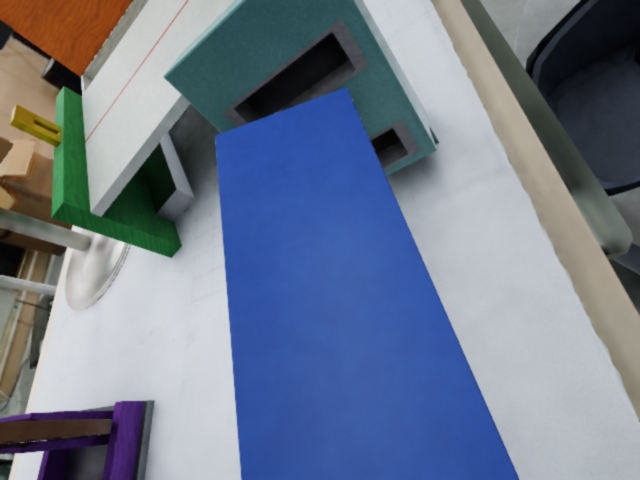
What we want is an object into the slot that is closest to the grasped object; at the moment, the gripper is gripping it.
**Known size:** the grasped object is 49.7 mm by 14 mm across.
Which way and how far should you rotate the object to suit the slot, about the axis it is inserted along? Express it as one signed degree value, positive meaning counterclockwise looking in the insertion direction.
+21°
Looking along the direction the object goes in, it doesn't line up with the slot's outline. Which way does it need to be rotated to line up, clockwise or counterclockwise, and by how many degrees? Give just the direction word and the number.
counterclockwise 21
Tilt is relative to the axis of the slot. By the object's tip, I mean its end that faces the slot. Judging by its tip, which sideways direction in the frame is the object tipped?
Left
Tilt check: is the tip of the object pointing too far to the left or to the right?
left
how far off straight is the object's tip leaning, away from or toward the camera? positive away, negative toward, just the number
-5°
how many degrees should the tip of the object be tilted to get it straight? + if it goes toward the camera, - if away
-5°
